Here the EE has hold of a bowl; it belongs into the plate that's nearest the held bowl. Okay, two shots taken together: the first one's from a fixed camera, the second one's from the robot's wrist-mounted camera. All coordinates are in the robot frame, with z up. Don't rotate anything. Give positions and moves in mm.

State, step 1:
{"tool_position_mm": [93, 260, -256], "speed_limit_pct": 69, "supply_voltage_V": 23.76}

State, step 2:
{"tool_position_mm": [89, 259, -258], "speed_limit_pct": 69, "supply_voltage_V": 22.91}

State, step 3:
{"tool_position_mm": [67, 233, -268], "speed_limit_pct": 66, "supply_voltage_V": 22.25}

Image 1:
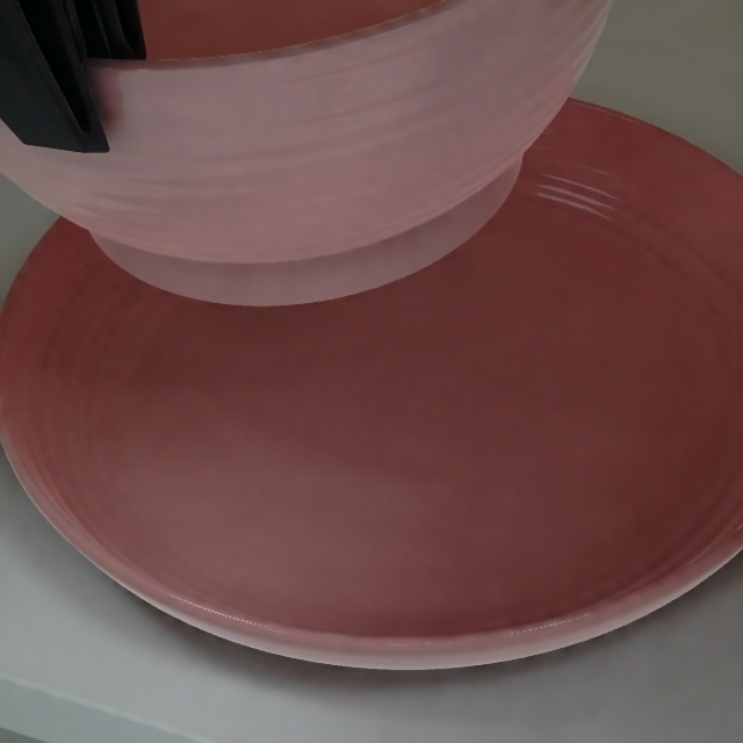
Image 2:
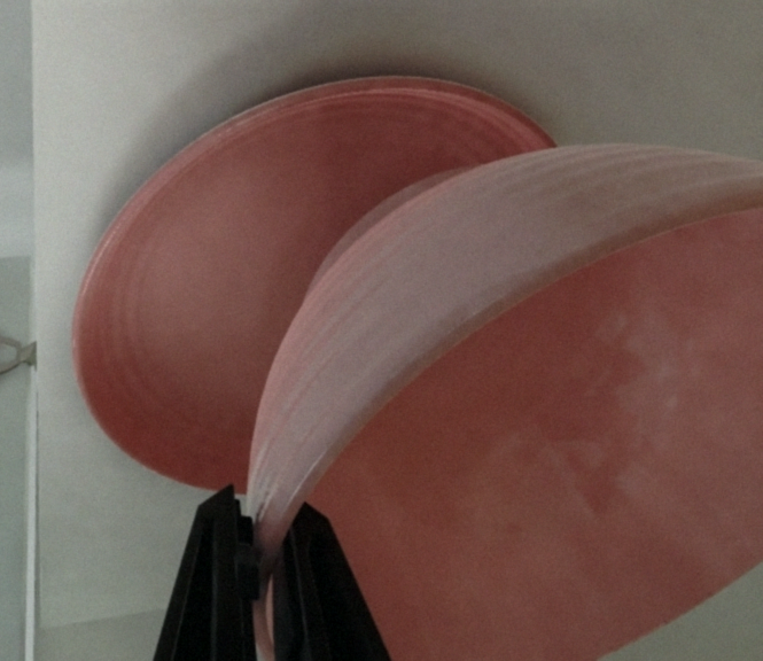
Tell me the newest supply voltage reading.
22.25 V
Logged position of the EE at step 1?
[93, 260, -256]
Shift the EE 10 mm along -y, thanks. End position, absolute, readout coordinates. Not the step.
[67, 223, -268]
